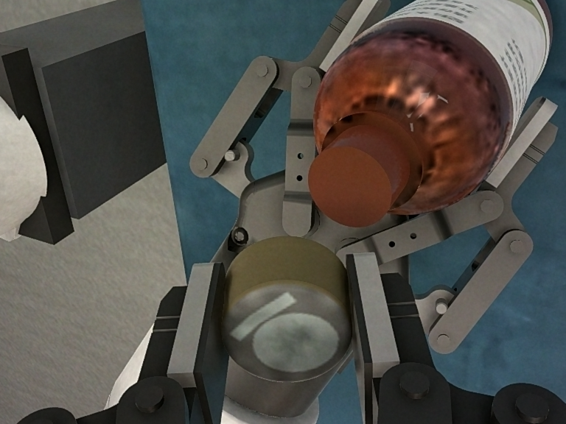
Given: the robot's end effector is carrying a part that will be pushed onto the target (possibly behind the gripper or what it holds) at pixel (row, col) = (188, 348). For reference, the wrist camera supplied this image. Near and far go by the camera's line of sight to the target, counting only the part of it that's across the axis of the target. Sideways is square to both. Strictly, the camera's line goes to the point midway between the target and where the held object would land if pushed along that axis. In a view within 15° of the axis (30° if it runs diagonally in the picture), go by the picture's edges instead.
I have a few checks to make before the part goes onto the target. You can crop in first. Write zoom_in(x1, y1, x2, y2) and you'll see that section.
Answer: zoom_in(130, 114, 440, 424)
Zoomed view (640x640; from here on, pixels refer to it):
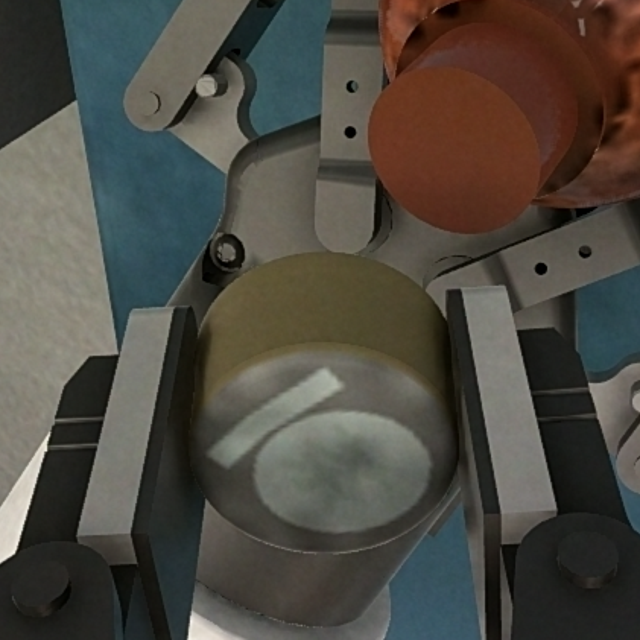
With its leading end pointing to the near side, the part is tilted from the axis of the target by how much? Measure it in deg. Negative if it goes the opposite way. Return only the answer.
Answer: -15
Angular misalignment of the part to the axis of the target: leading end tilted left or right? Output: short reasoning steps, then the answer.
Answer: Leading end at (324, 358)
10 mm back along its center line: (323, 413)
If it were straight, that would be at (284, 408)
The difference has a component of 33.4 px right
At about 8.91 px/mm, that's 33.4 / 8.91 = 3.7 mm
Its rear end leans asin(3.7 / 10) = 22° that way, so its leading end points left
So: Left
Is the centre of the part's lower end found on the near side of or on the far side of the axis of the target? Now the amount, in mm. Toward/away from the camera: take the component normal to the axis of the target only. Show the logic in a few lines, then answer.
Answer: Leading end at (324, 358), target at (451, 152)
Gap along the axis ≈ 34.2 mm
Pushed straight on, it lands at (435, 223)
Its miss has a component of 64.3 px to the far side
Scale that way ≈ 5.88 px/mm
Offset = 64.3 / 5.88 = 10.9 mm
So: Far side, 10.9 mm
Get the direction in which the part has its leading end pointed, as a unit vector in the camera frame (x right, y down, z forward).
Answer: [0.02, -0.50, 0.86]
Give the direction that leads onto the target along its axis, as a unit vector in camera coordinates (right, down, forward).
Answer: [0.46, -0.46, 0.76]
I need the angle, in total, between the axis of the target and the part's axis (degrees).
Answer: 27°
